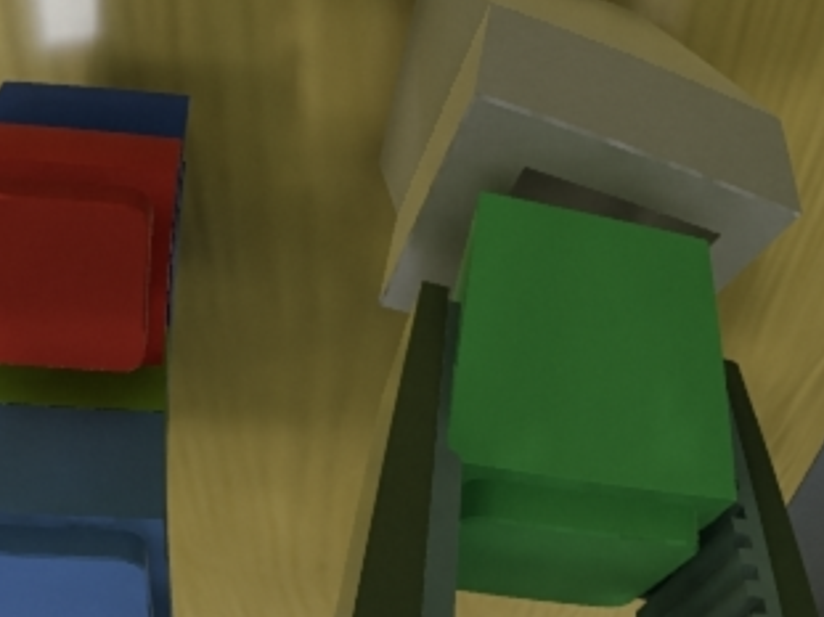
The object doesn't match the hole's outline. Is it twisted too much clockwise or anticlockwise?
anticlockwise

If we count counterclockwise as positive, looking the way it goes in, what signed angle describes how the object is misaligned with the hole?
9°

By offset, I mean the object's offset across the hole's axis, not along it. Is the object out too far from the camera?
No

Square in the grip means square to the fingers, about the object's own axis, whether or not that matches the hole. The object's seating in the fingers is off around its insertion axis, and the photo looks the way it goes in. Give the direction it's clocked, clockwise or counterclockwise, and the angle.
counterclockwise, 6°

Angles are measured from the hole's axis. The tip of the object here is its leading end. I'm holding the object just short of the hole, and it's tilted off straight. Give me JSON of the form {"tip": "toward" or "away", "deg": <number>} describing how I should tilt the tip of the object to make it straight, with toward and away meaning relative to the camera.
{"tip": "toward", "deg": 4}

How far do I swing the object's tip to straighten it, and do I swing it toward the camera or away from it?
4°, toward the camera

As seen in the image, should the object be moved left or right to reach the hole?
Right
